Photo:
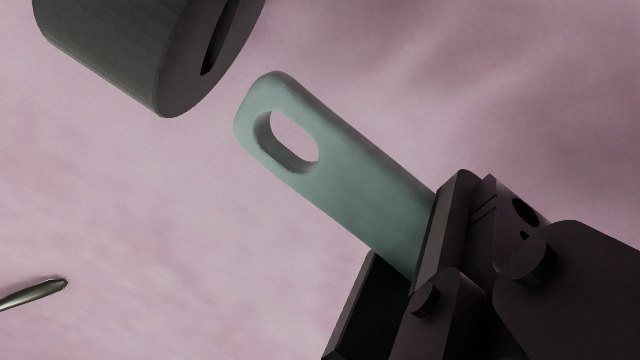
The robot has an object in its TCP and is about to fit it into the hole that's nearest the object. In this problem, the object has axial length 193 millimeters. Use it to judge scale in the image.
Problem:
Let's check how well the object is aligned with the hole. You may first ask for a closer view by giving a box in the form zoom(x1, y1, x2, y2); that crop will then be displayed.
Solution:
zoom(110, 0, 470, 360)
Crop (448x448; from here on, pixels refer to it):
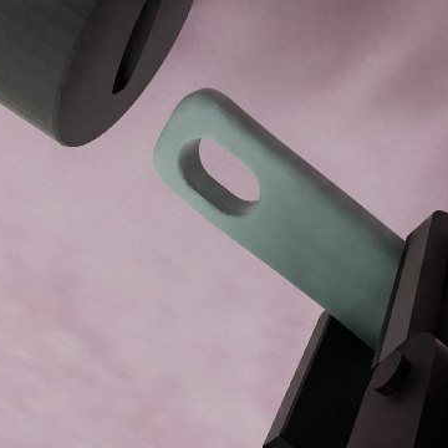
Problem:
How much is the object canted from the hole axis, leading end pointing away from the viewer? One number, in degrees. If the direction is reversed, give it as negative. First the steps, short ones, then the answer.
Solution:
If it were straight, the object would be seen about 79° from end-on
It's seen about 72° from end-on
Its rear end leans 79 - 72 = 7° toward the viewer, so its leading end points away from the viewer
Answer: 7
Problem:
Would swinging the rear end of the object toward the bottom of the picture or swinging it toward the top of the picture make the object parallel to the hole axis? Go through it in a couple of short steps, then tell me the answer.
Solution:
Leading end at (169, 125)
30 mm back along its center line: (294, 224)
If it were straight, that would be at (301, 214)
The difference has a component of 11.1 px toward the bottom of the picture
At about 5.35 px/mm, that's 11.1 / 5.35 = 2.1 mm
Its rear end leans asin(2.1 / 30) = 4° that way, so its leading end points toward the top of the picture
Answer: Up
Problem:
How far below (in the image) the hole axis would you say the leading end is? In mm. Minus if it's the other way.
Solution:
9.1
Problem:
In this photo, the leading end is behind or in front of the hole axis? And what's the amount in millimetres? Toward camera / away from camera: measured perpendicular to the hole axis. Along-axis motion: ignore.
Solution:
In front, 4.7 mm
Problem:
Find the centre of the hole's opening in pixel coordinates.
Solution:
(136, 44)
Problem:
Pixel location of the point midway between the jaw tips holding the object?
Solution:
(414, 315)
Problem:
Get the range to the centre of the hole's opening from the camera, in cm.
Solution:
11.4 cm
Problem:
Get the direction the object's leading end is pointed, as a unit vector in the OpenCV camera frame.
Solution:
[-0.78, -0.62, 0.08]
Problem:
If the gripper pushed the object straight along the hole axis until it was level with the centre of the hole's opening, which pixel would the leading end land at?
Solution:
(104, 80)
